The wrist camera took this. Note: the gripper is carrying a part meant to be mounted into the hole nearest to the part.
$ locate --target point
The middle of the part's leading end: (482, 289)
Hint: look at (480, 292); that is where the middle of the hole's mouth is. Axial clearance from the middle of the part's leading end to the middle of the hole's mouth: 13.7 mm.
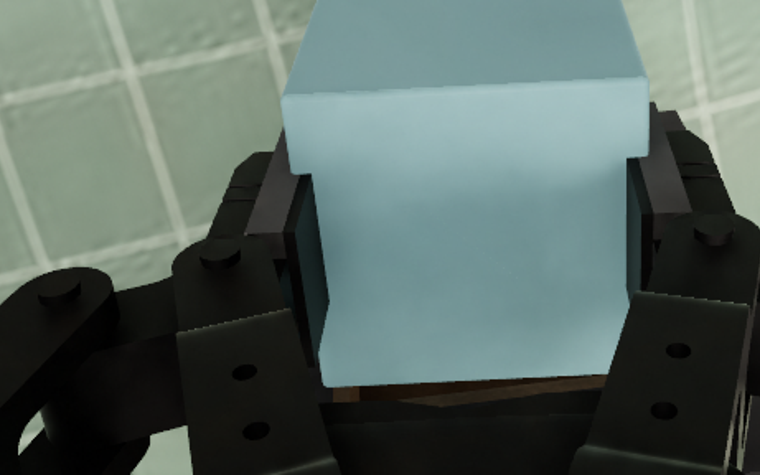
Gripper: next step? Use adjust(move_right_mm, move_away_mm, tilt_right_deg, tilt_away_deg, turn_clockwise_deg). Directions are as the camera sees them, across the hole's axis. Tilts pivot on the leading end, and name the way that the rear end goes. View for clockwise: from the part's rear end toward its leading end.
adjust(-0.5, 15.6, 1, -5, -7)

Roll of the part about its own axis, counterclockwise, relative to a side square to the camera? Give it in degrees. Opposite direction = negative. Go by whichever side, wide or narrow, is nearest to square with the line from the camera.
-2

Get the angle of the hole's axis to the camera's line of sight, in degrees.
50 deg

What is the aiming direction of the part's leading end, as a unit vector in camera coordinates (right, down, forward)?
[0.05, 0.89, 0.46]

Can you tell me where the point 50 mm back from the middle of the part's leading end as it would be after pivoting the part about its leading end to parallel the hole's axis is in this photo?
(471, 37)

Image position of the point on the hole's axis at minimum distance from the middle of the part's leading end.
(477, 236)

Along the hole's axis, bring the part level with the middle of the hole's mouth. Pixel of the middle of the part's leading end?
(485, 347)

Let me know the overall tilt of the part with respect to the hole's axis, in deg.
5 deg
